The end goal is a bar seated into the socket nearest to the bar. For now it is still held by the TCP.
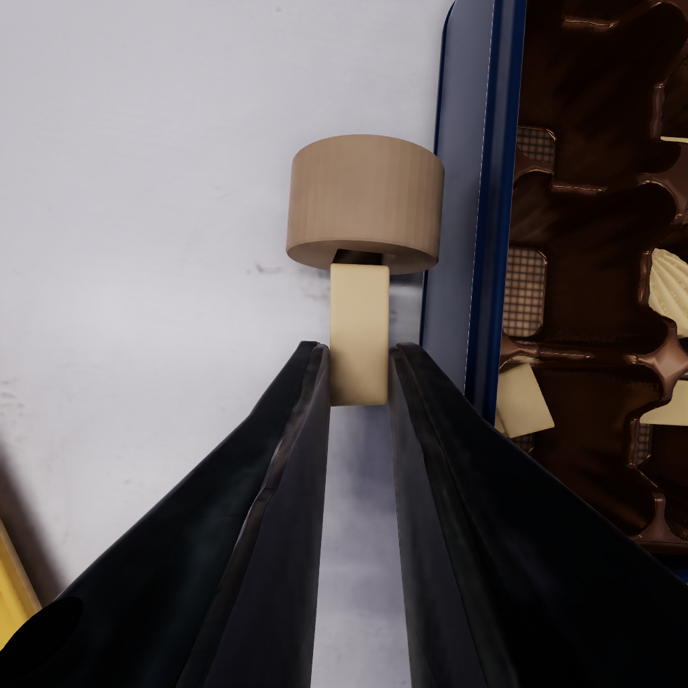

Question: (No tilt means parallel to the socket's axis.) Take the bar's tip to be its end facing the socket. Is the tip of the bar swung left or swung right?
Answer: It's swung left.

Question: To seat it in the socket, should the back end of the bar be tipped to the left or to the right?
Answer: left

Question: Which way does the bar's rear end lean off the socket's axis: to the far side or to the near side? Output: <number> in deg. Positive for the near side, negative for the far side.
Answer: -2

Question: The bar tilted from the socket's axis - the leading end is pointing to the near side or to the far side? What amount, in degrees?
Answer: near side, 2 deg

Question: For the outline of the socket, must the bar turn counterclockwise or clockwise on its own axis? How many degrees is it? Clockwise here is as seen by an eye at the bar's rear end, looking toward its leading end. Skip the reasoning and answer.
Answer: clockwise, 10 deg

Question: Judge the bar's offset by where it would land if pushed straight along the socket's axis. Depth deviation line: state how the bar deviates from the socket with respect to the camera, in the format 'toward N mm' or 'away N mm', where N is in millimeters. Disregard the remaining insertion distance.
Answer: toward 3.9 mm

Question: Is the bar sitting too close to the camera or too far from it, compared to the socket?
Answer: Too close

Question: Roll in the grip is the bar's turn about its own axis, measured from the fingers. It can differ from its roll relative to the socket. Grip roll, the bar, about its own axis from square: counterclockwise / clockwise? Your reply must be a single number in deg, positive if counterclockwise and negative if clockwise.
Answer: 3

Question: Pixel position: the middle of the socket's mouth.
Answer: (361, 260)

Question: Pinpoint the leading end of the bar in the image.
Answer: (360, 268)

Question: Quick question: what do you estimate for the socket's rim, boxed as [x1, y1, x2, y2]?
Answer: [331, 248, 396, 269]

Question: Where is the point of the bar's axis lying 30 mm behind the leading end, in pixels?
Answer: (360, 379)

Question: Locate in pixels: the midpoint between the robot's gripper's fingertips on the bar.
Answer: (360, 336)

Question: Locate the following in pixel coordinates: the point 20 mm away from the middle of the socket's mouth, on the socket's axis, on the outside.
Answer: (356, 332)

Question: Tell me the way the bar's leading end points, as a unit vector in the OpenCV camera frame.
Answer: [0.00, -1.00, -0.03]

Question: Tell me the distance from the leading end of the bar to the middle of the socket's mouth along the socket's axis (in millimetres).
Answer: 3.0 mm

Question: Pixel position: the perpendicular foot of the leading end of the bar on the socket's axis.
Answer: (360, 271)

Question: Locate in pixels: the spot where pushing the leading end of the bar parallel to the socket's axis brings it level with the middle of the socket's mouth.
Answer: (361, 257)

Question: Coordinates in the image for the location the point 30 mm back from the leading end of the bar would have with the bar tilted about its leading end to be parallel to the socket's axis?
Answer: (352, 379)
